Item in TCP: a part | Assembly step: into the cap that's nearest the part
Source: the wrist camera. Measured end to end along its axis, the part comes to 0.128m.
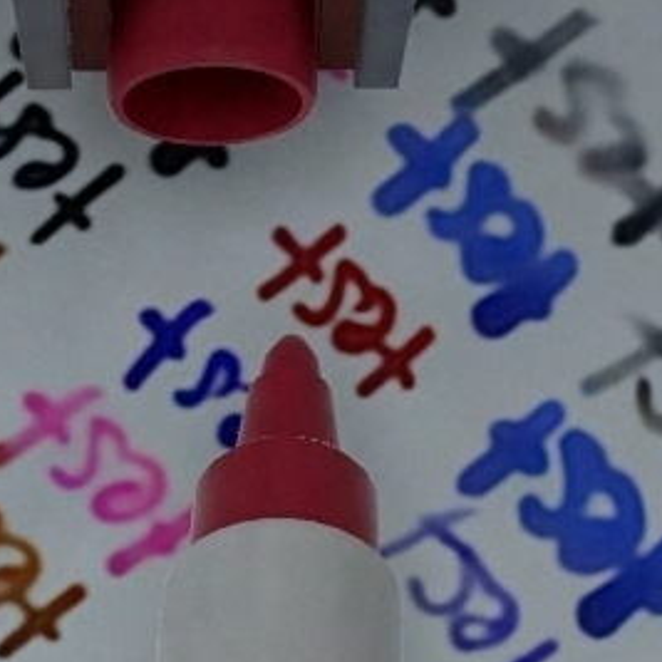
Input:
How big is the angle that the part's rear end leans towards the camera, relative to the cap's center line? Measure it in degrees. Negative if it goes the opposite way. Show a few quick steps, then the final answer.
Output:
If it were straight, the part would be seen about 71° from end-on
It's seen about 41° from end-on
Its rear end leans 71 - 41 = 30° towards the camera, so its leading end points away from the camera
=> +30
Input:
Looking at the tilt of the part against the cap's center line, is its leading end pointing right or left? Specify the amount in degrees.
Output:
Right, 3°
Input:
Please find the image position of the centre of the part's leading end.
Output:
(292, 337)
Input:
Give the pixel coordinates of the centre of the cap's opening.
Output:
(212, 105)
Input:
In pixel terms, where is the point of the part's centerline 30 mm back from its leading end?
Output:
(281, 633)
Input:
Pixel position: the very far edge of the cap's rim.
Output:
(214, 141)
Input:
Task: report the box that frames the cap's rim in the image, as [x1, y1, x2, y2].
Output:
[122, 66, 302, 141]
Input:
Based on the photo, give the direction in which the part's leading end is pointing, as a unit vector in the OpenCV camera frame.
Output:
[0.01, -0.74, 0.67]
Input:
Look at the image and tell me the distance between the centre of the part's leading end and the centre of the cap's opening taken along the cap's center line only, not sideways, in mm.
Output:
19.2 mm
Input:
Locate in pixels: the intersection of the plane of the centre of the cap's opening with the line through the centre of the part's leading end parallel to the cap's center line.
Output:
(284, 101)
